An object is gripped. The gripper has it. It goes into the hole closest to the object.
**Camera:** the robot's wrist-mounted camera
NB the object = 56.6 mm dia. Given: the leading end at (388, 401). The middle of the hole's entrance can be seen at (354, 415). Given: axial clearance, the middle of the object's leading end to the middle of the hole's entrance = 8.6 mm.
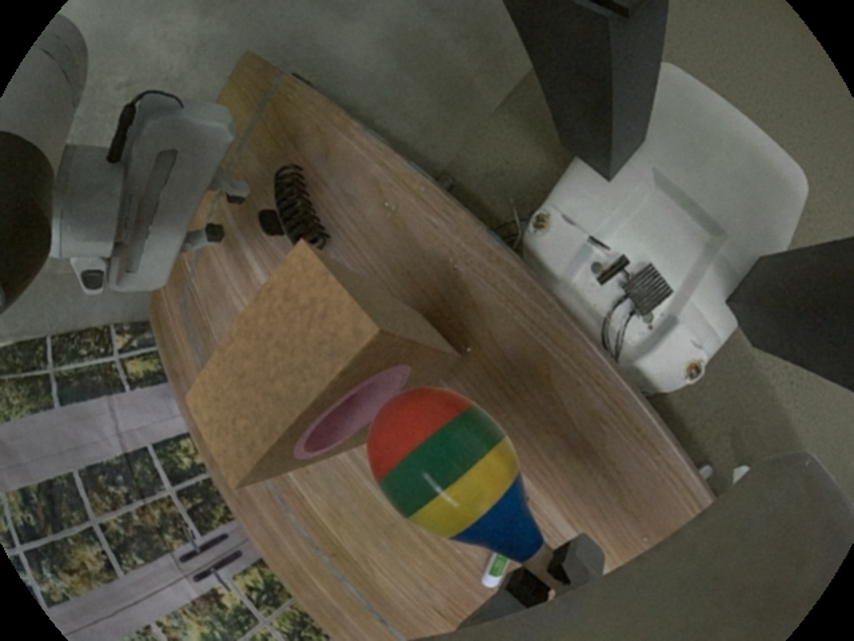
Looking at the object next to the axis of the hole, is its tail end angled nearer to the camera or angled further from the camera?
nearer
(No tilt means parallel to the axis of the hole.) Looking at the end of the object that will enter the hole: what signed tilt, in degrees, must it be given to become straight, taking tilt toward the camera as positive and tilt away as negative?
4°
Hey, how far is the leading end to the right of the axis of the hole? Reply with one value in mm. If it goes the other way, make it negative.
16.4
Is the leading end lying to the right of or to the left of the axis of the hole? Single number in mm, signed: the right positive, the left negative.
16.4
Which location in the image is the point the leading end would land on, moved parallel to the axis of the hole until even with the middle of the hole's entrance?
(376, 387)
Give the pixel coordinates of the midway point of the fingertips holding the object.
(556, 560)
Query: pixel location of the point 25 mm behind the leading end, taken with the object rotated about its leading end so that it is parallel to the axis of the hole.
(425, 443)
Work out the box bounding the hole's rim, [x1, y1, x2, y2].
[303, 373, 401, 452]
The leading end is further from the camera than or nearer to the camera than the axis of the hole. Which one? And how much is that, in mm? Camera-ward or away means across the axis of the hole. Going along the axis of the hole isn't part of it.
Can't tell exactly from this view: somewhere between 24.0 mm nearer and 12.0 mm nearer. A closer look or another angle would help.
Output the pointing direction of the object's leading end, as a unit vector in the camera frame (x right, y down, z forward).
[-0.66, -0.65, 0.37]
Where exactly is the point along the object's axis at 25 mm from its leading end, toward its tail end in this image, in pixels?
(425, 443)
